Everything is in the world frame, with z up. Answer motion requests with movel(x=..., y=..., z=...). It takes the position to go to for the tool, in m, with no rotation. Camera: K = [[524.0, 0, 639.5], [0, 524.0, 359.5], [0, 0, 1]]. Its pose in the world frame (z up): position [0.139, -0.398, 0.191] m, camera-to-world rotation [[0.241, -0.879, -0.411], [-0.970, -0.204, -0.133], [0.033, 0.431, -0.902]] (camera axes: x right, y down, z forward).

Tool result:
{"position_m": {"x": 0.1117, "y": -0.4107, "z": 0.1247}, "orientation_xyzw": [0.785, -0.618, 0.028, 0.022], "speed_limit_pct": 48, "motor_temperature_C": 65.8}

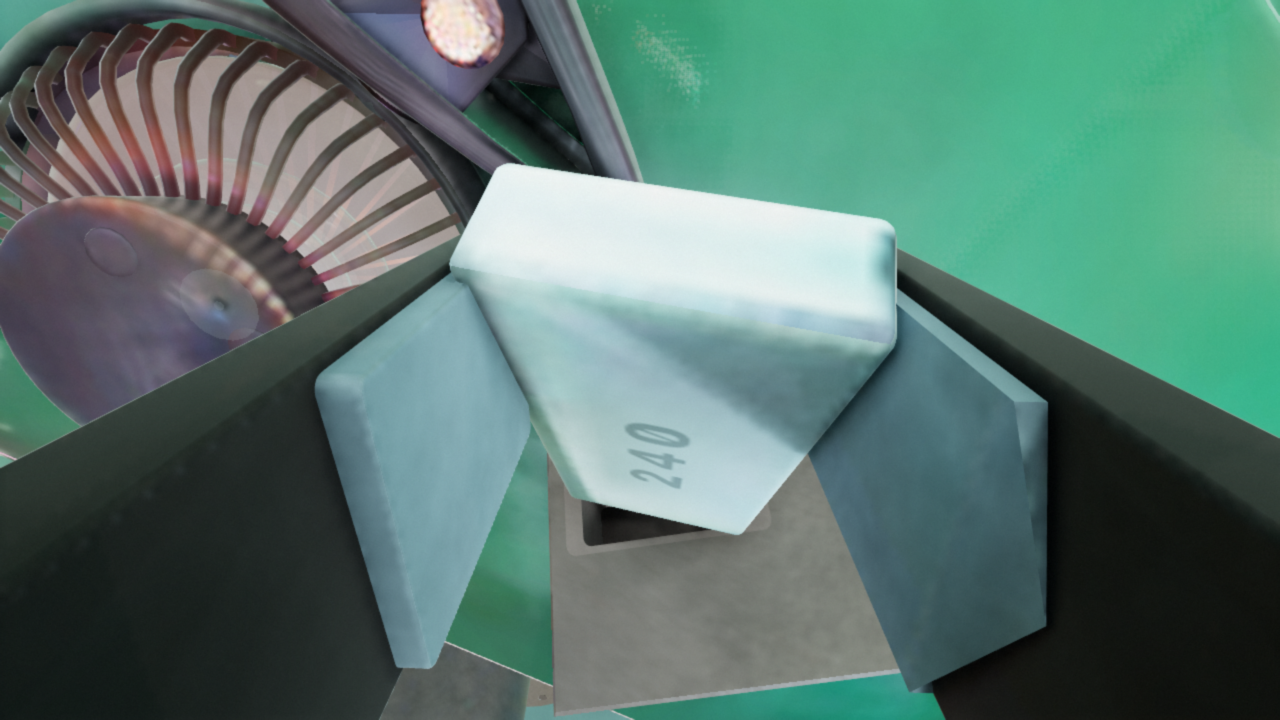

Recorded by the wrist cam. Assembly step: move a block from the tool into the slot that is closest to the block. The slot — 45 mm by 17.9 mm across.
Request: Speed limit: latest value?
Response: 48%
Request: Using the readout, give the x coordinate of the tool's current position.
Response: 0.1117
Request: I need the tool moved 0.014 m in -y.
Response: movel(x=0.1117, y=-0.4247, z=0.1247)
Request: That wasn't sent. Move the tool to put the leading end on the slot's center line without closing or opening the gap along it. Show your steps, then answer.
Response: Now at {"x": 0.1117, "y": -0.4107, "z": 0.1247}
Move by {"x": -0.0002, "y": 0.0000, "z": 0.0003}
x: 0.1117 - 0.0002 = 0.1115
y: -0.4107 + 0.0000 = -0.4107
z: 0.1247 + 0.0003 = 0.1250
So: movel(x=0.1115, y=-0.4107, z=0.1250)
